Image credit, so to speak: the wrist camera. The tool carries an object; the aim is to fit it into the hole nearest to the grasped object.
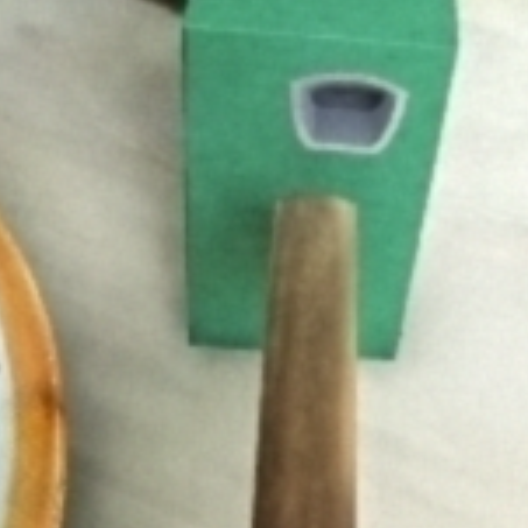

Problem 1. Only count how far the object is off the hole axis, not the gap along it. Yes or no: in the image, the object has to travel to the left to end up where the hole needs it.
No
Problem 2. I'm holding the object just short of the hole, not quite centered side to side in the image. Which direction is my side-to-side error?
Leftward.
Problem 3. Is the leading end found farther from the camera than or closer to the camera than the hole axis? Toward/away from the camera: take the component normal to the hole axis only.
Farther
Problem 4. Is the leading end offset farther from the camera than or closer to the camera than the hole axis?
Farther
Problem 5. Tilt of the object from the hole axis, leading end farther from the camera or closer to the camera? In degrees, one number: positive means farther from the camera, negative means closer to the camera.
-0.3
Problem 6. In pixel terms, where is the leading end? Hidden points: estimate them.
(315, 215)
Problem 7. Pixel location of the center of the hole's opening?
(346, 113)
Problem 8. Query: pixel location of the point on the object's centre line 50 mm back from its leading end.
(304, 452)
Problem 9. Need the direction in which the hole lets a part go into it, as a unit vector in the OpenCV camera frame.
[0.00, -0.82, 0.58]
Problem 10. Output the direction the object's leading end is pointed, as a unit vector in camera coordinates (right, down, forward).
[-0.01, -0.82, 0.57]
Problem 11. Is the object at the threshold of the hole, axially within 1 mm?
No
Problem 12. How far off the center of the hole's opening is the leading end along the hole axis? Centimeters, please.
2.0 cm
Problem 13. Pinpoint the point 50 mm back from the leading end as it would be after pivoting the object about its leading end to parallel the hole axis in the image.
(300, 451)
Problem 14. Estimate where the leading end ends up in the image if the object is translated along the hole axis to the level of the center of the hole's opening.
(320, 140)
